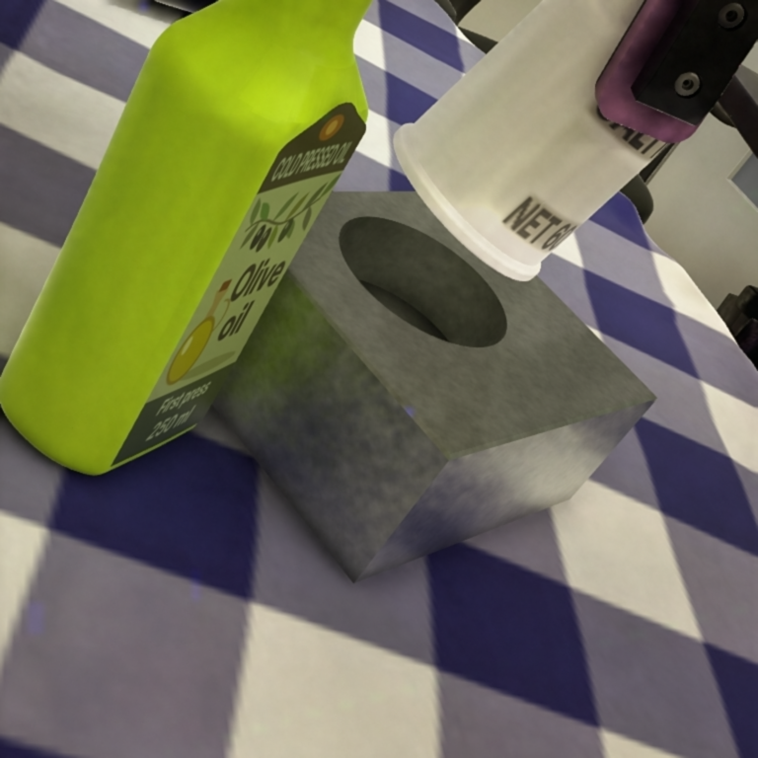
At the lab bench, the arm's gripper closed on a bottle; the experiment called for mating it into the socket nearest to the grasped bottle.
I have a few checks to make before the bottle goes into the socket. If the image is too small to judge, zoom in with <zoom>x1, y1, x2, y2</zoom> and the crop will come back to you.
<zoom>318, 70, 758, 510</zoom>
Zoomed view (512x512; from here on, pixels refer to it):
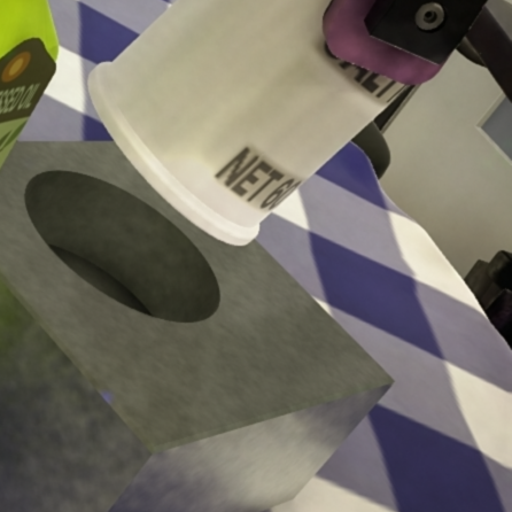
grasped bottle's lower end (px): (170, 157)
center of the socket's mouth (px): (124, 243)
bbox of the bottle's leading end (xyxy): [86, 70, 250, 246]
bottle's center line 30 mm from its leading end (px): (287, 48)
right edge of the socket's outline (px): (217, 307)
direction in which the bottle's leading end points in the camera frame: [-0.68, 0.61, 0.41]
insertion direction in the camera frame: [-0.49, 0.71, 0.51]
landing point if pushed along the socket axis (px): (114, 239)
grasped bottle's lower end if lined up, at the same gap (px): (180, 162)
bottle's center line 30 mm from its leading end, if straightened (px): (258, 27)

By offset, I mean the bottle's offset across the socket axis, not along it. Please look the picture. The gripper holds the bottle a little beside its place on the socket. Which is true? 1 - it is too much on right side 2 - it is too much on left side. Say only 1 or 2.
2

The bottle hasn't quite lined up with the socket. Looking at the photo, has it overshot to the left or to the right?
It has overshot to the left.

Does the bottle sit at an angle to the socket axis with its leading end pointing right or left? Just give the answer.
left

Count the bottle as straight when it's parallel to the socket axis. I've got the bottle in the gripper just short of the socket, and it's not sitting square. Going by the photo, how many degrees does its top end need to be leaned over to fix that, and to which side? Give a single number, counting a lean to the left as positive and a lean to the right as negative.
12.4°

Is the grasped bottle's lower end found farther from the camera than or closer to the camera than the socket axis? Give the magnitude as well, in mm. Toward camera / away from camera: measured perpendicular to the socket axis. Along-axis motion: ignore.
closer, 0.8 mm

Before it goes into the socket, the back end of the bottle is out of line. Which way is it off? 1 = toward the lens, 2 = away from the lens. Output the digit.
2

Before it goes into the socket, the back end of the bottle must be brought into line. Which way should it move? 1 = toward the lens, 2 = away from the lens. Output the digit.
1
